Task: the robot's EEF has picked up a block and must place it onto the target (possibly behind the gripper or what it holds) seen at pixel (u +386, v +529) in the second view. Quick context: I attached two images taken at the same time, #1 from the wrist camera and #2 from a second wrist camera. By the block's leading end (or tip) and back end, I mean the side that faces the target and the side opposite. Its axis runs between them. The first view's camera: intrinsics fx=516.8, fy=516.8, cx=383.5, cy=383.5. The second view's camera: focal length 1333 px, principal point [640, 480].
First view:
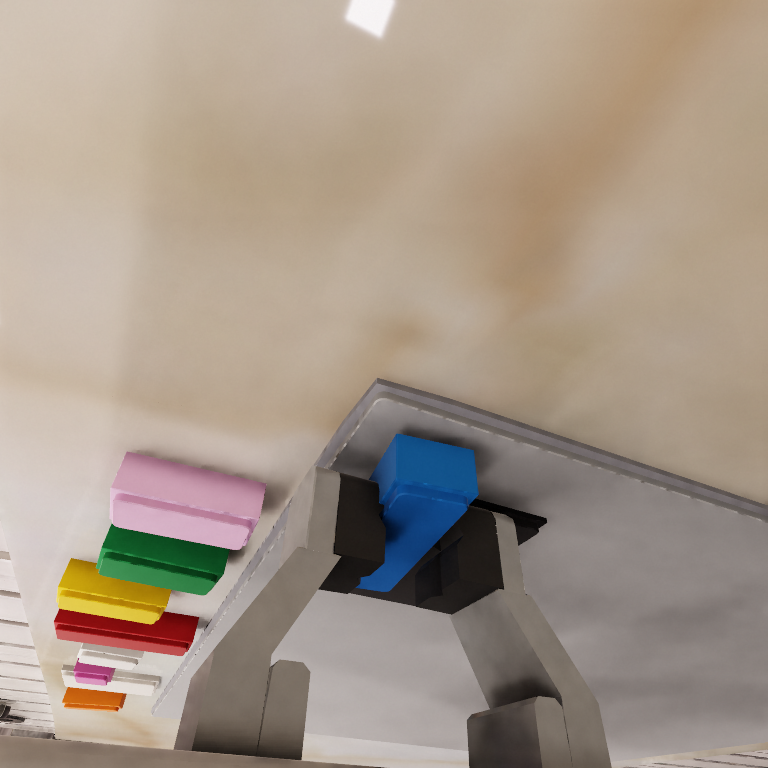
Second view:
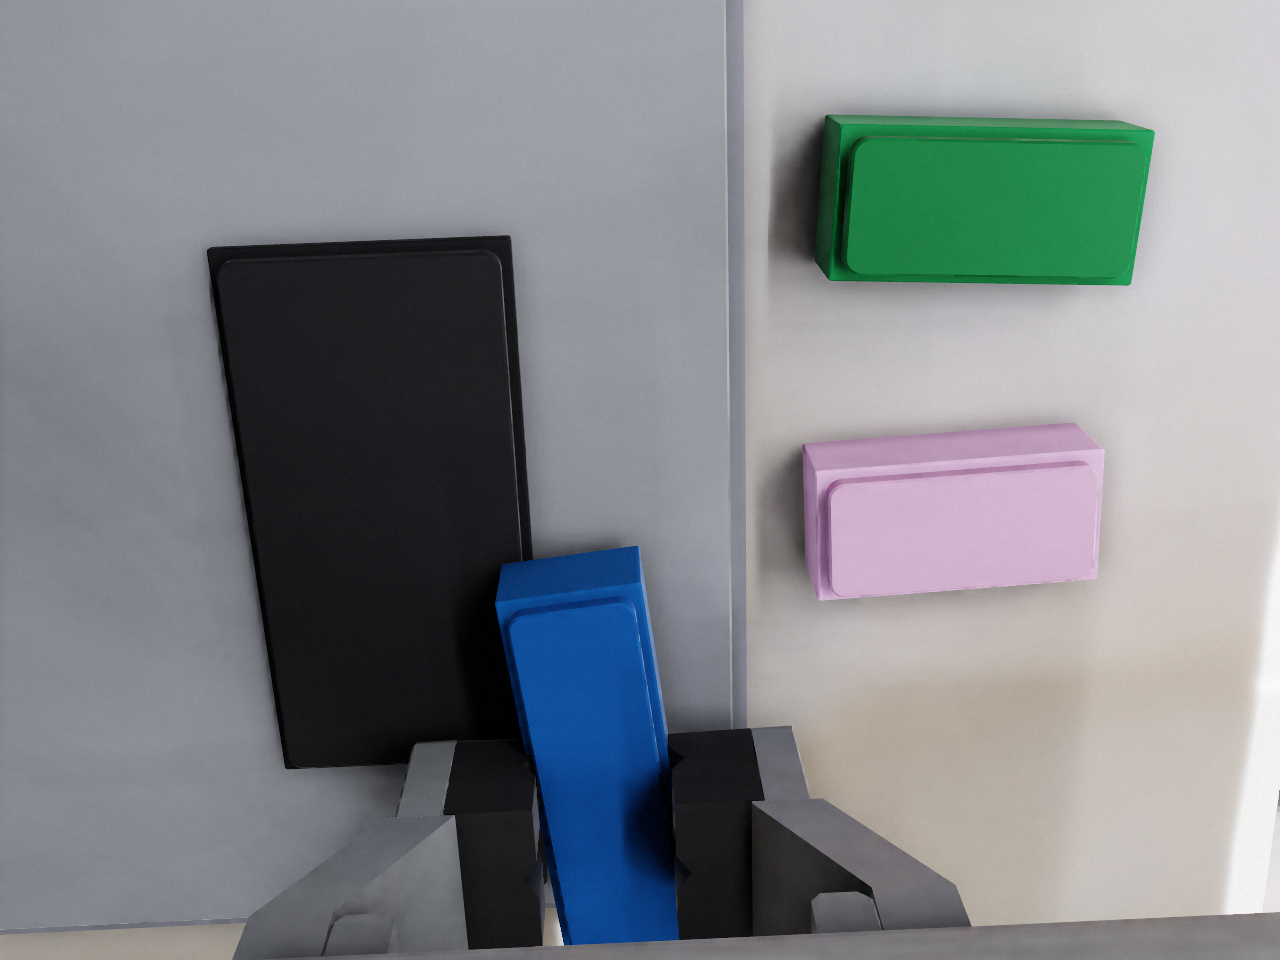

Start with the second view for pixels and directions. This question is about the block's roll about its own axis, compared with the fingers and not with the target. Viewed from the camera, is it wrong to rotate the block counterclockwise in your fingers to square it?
Yes
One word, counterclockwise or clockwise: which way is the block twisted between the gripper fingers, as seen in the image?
counterclockwise
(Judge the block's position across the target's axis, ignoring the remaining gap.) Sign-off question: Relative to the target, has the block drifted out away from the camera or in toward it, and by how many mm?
Out away from the camera, 22.7 mm
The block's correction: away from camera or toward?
Toward the camera.
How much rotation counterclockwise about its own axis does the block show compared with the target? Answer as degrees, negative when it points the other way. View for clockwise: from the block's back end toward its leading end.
6
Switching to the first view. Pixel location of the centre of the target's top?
[426, 564]
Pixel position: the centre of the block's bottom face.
[394, 501]
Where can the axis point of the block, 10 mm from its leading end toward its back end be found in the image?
[393, 543]
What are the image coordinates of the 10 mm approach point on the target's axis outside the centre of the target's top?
[427, 602]
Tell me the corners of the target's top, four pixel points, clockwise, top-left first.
[334, 590], [432, 501], [543, 531], [421, 608]
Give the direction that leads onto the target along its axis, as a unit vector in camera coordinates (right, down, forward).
[0.03, -0.75, 0.66]
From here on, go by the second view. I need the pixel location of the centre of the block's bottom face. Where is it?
[601, 734]
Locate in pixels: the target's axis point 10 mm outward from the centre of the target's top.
[372, 567]
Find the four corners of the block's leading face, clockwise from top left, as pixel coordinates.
[500, 564], [639, 545], [692, 887], [568, 903]
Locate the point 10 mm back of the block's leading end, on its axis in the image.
[601, 782]
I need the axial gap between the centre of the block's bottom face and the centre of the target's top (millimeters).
0.3 mm
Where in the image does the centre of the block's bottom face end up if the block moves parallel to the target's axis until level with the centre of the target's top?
[601, 733]
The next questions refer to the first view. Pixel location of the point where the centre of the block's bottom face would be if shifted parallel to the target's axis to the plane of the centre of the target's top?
[394, 499]
